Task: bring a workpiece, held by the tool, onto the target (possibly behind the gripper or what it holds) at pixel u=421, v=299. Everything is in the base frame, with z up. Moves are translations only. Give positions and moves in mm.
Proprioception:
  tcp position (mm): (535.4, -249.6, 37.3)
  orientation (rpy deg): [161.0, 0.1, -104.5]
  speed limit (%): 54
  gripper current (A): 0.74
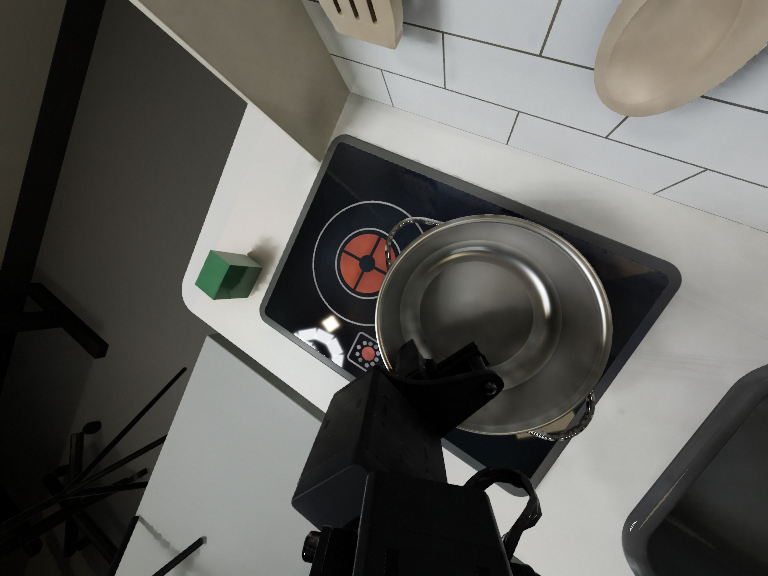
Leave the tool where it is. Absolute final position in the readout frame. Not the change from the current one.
(535.4, -249.6, 37.3)
